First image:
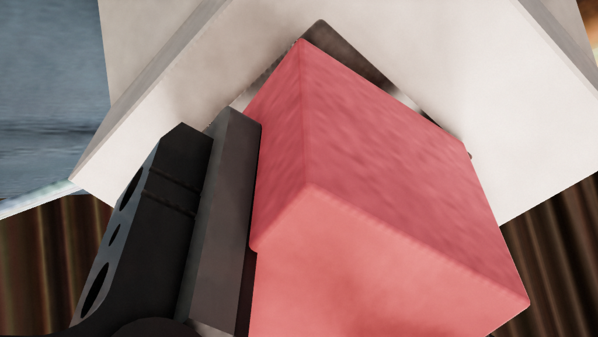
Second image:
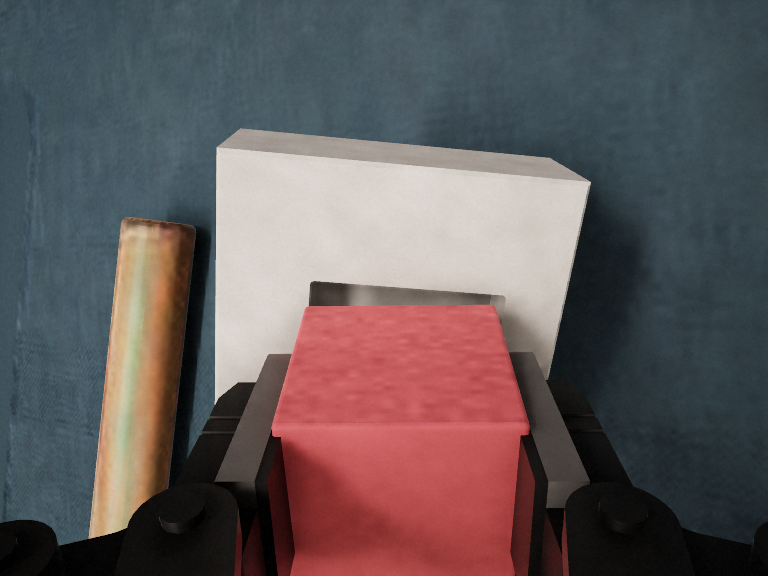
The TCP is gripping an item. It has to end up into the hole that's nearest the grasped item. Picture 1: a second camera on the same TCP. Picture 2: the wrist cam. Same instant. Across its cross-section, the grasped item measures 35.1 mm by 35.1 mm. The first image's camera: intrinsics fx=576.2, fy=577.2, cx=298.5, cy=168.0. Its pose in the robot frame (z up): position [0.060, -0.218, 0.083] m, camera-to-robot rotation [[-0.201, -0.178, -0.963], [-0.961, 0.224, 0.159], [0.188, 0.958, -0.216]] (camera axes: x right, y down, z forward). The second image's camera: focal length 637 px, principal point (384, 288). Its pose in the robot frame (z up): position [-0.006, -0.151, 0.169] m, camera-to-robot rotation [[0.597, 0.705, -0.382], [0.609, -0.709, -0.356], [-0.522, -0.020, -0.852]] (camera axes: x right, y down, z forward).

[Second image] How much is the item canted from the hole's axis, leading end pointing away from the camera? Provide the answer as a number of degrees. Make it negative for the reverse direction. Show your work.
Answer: If it were straight, the item would be seen about 30° from end-on
It's seen about 35° from end-on
Its back end leans 35 - 30 = 5° further from the camera, so its leading end points nearer to the camera
So: -5
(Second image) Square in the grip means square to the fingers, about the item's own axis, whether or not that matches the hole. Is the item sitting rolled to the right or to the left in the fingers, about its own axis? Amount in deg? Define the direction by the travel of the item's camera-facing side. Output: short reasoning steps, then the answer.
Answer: Across its leading end, its midline runs from (311, 383) to (490, 382)
Square in the fingers, that would run from (311, 384) to (490, 382)
So it's rolled about 0°
So: 0°
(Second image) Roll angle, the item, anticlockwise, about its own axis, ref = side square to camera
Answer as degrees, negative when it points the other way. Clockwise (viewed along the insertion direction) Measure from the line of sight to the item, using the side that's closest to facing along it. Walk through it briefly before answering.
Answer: Across its leading end, its midline runs from (311, 383) to (490, 382)
Square to the camera, that would run from (311, 383) to (490, 383)
So it's rolled about 0°
So: 0
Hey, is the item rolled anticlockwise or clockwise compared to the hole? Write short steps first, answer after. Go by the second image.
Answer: Across its leading end, its midline runs from (311, 383) to (490, 382)
Matched to the hole, that would run from (311, 374) to (489, 392)
So it's rolled about 7° anticlockwise
So: anticlockwise
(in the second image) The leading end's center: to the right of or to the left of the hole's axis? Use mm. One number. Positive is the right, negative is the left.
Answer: 0.1
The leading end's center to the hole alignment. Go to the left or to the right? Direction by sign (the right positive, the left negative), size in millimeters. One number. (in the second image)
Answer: -0.1
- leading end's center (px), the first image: (323, 163)
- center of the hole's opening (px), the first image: (323, 154)
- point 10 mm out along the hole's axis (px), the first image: (320, 191)
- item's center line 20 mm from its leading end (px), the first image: (330, 244)
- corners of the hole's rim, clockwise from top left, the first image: (180, 152), (320, 17), (474, 157), (326, 254)
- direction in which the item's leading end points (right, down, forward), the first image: [-0.02, -0.62, 0.79]
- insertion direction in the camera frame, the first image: [0.09, -0.64, 0.76]
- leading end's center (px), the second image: (400, 383)
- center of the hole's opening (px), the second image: (398, 375)
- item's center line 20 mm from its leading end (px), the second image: (400, 452)
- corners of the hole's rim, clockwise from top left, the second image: (310, 280), (506, 295), (476, 458), (299, 449)
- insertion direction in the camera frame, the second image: [-0.05, -0.36, 0.93]
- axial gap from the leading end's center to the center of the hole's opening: 2.7 mm
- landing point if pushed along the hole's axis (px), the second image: (399, 376)
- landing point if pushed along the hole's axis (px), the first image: (324, 153)
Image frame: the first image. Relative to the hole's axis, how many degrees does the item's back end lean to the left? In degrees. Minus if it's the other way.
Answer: -6
